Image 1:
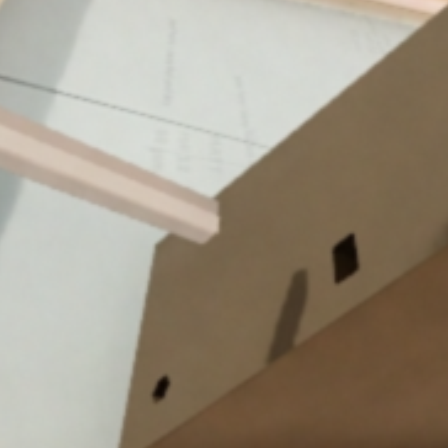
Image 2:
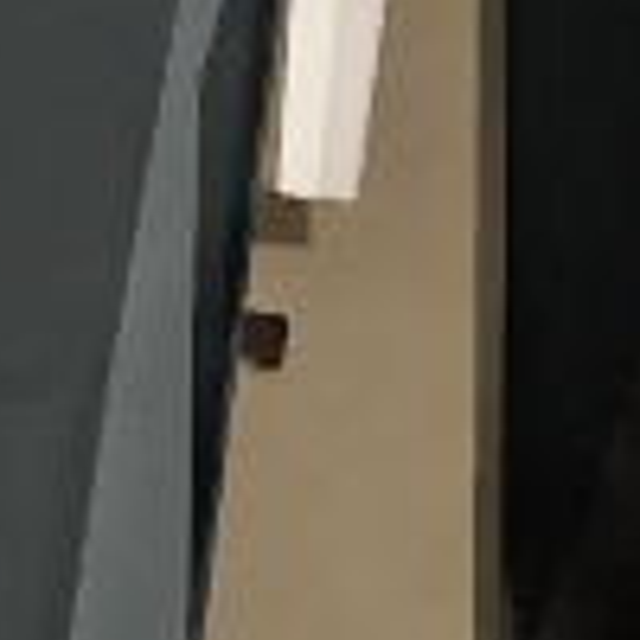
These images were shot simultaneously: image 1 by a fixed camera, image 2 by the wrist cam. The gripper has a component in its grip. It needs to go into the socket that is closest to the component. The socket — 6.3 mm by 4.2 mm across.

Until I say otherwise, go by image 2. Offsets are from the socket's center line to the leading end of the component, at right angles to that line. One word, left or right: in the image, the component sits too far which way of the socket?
right
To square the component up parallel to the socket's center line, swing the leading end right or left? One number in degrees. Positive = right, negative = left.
-1
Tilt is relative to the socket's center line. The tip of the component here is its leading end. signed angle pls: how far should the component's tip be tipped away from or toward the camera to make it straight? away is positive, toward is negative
+3°
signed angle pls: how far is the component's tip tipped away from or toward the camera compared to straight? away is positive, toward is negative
-3°
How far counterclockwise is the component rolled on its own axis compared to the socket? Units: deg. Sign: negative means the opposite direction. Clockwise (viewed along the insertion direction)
-3
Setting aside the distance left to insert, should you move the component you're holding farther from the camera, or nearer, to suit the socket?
Nearer
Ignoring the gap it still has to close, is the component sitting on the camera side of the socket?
No
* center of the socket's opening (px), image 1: [345, 258]
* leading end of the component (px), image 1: [211, 222]
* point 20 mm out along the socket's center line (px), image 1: [212, 190]
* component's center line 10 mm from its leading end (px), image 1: [131, 190]
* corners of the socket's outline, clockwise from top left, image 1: [332, 247], [354, 231], [359, 269], [335, 286]
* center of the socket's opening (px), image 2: [242, 337]
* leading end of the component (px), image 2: [319, 177]
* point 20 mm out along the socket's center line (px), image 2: [248, 256]
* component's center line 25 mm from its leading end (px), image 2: [335, 26]
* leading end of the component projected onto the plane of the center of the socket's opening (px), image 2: [311, 240]
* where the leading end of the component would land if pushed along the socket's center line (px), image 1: [302, 265]
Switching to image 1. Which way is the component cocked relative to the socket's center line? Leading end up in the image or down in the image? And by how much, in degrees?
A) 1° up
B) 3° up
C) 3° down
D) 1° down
B
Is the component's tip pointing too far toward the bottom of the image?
No
